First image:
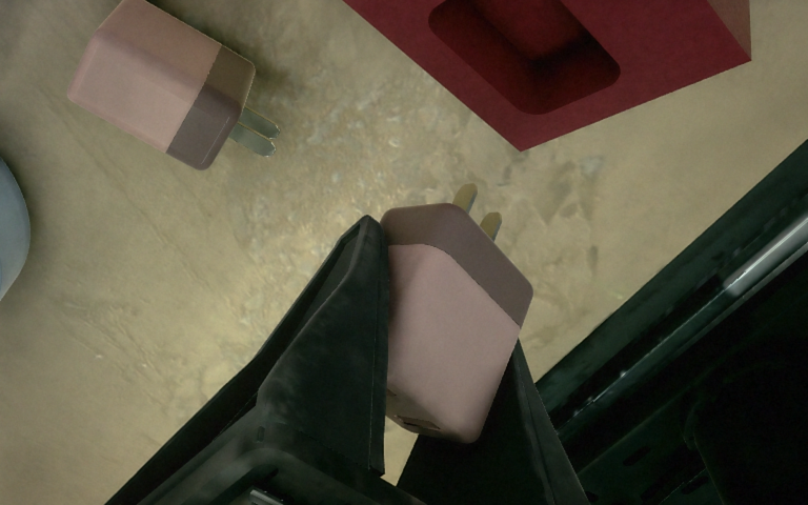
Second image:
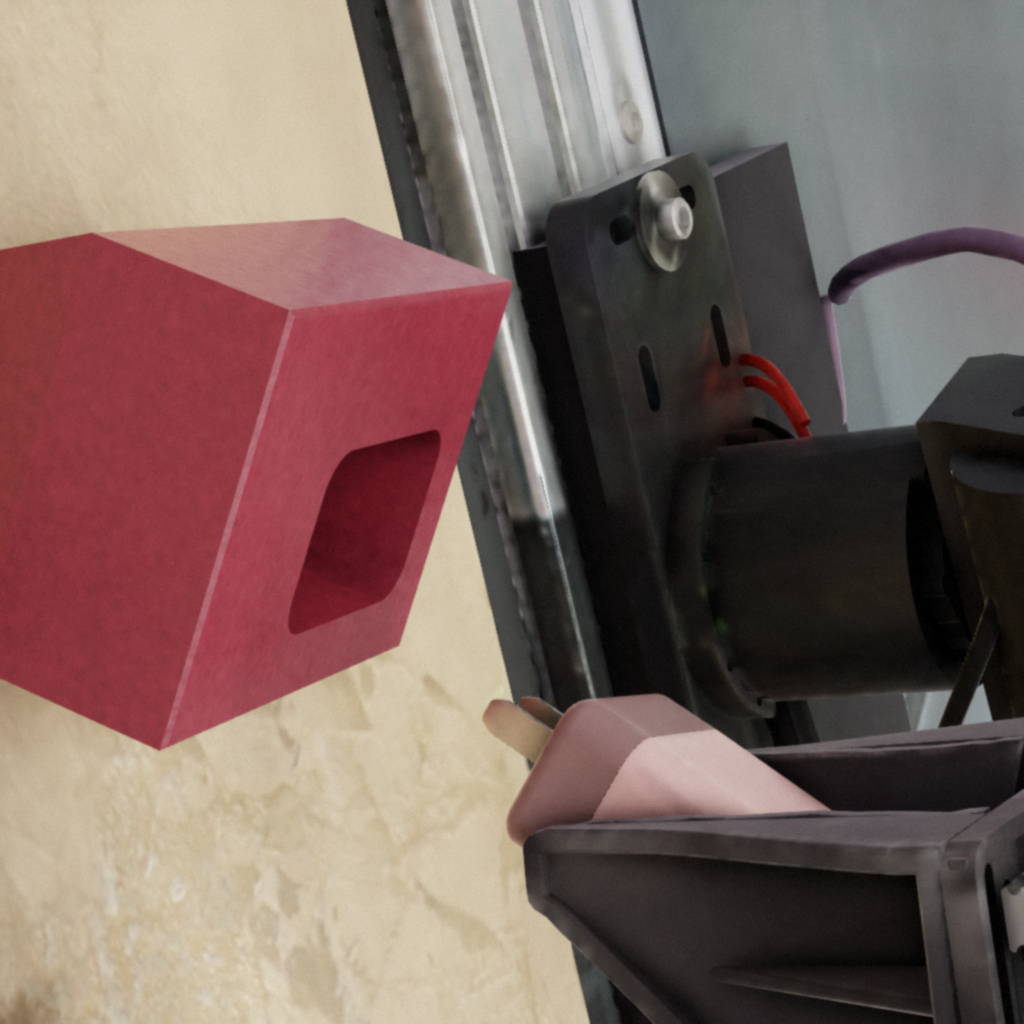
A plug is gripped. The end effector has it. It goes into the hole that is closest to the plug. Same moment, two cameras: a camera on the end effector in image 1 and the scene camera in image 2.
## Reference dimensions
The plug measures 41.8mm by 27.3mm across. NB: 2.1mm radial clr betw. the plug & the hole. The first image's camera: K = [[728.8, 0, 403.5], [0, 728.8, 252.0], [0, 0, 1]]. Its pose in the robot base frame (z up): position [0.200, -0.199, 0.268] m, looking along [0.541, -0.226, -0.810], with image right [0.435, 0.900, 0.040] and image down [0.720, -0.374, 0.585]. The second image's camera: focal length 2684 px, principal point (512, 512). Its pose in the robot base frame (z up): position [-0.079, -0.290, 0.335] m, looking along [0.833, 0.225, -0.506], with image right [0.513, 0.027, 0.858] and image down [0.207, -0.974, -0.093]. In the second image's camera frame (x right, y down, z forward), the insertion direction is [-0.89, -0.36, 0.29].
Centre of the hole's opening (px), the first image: (524, 48)
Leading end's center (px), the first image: (483, 199)
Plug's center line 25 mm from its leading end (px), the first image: (450, 276)
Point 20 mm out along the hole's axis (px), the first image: (515, 110)
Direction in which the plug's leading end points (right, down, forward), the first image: [0.38, -0.82, 0.42]
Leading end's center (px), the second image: (503, 706)
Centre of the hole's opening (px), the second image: (367, 529)
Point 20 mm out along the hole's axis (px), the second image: (475, 574)
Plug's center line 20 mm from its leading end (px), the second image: (596, 770)
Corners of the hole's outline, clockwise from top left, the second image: (336, 454), (448, 425), (395, 595), (279, 641)
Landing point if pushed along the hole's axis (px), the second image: (370, 650)
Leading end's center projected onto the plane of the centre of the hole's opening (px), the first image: (495, 125)
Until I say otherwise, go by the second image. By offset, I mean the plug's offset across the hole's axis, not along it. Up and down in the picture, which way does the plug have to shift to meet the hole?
Up
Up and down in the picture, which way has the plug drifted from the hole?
Down
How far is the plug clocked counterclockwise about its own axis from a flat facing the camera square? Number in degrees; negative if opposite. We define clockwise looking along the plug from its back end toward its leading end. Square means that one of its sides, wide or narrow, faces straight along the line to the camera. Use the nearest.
15
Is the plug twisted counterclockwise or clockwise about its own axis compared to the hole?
Clockwise
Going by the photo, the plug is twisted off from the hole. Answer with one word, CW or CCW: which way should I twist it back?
CCW
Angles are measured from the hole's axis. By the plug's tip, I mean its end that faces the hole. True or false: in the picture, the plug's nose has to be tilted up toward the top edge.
False
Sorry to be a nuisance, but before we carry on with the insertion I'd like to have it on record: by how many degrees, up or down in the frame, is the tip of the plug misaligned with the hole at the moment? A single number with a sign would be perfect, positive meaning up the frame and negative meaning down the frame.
+10°
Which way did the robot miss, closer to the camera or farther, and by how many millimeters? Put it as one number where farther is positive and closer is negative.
+25.9 mm
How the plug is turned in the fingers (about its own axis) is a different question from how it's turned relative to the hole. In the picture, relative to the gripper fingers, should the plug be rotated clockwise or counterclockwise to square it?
It should be rotated counterclockwise.
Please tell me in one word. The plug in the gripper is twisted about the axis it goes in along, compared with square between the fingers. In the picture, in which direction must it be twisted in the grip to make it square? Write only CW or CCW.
CCW
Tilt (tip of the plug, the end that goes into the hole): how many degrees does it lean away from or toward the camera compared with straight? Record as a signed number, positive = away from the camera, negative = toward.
5°
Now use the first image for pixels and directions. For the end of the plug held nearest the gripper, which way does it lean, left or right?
left
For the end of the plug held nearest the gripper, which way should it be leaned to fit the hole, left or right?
right
